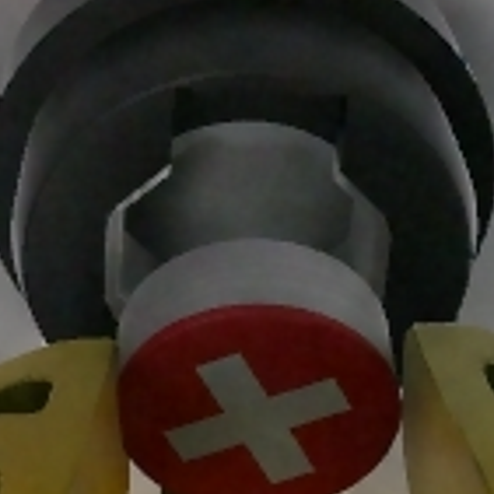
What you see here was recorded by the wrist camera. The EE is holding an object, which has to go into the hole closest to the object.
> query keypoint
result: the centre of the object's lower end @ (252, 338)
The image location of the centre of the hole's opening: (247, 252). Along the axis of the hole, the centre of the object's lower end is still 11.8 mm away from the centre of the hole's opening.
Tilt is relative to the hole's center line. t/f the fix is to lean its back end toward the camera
true
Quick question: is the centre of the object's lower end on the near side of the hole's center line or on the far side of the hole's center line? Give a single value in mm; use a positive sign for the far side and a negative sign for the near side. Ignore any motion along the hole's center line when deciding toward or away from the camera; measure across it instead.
-0.5
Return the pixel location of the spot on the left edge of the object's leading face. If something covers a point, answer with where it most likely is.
(118, 346)
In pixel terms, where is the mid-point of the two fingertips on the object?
(254, 376)
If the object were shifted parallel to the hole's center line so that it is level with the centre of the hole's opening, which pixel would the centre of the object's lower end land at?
(243, 248)
